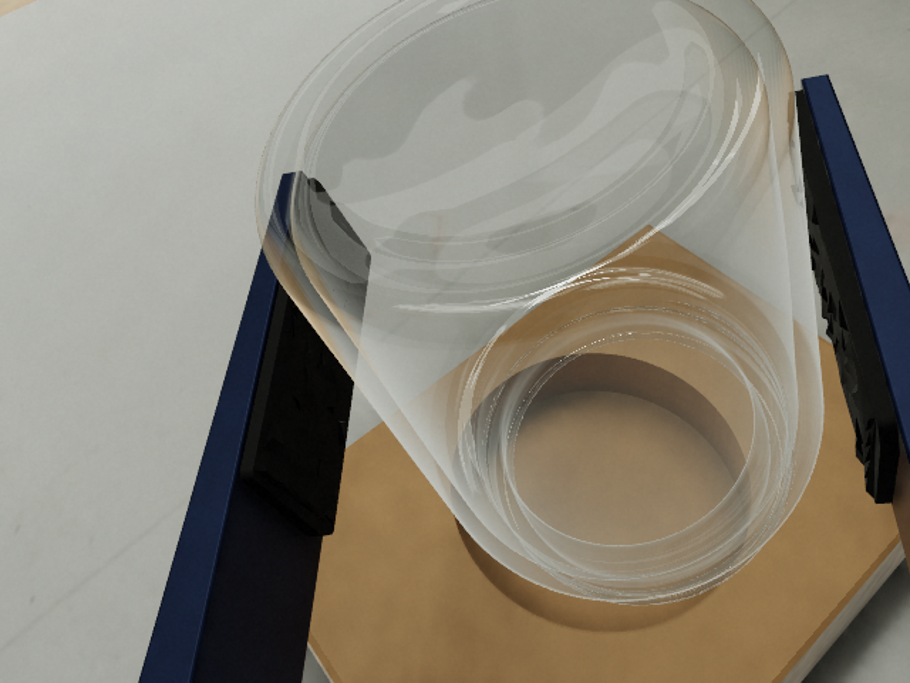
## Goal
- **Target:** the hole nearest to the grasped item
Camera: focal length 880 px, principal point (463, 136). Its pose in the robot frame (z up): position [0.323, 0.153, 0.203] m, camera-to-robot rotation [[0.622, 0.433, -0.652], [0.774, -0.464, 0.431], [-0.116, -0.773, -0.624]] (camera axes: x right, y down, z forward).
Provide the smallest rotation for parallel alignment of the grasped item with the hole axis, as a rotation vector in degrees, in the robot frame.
[-11, 5, 0]
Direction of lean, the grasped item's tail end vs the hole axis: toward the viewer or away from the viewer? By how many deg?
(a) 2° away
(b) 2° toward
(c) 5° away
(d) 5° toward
d
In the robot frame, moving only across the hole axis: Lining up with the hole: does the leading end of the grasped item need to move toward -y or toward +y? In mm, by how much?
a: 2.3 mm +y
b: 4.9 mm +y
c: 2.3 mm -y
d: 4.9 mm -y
d
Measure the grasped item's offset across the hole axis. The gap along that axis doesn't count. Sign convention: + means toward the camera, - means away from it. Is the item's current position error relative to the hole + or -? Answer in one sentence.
The error is +.
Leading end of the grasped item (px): (637, 452)
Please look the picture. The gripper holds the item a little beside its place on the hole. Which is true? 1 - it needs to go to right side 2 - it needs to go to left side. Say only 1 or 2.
2
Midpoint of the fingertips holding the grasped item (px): (552, 182)
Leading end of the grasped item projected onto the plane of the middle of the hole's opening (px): (637, 483)
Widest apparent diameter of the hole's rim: 303 px
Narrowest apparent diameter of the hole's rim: 275 px
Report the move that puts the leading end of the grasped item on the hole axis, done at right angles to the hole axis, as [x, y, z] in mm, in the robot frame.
[-7.4, -4.9, 0.0]
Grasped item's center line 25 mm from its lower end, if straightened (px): (638, 380)
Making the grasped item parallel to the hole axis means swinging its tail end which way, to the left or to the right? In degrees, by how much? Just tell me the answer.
Right, 11°
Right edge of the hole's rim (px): (750, 482)
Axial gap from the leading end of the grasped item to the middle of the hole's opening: 12.4 mm
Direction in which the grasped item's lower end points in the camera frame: [0.31, 0.70, 0.64]
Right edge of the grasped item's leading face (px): (789, 445)
